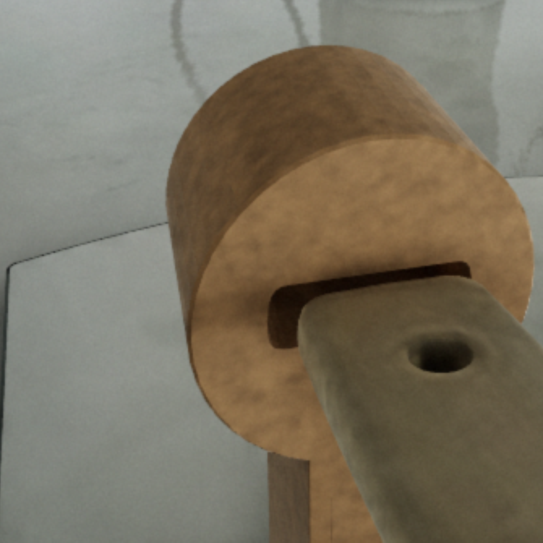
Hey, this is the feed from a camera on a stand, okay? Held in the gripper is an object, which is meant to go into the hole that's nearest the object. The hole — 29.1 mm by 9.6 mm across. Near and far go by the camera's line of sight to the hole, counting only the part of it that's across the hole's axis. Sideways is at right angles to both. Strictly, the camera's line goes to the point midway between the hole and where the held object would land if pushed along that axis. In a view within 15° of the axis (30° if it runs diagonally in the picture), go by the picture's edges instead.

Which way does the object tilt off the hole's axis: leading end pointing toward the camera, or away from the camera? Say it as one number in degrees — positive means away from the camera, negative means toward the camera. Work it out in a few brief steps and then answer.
If it were straight, the object would be seen about 39° from end-on
It's seen about 32° from end-on
Its back end leans 39 - 32 = 7° toward the camera, so its leading end points away from the camera
So: 7
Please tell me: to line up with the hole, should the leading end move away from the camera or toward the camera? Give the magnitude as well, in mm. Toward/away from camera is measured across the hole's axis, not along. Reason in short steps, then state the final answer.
Leading end at (383, 302), hole at (373, 304)
Gap along the axis ≈ 3.7 mm
Pushed straight in, it lands at (375, 286)
Its miss has a component of 14.5 px toward the camera
Scale that way ≈ 6.06 px/mm
Offset = 14.5 / 6.06 = 2.4 mm
So: away, 2.4 mm
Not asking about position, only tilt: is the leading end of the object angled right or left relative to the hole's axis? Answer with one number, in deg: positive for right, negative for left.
-5
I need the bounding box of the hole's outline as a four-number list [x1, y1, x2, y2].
[266, 259, 473, 352]
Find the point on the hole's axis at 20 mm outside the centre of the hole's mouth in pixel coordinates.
(421, 405)
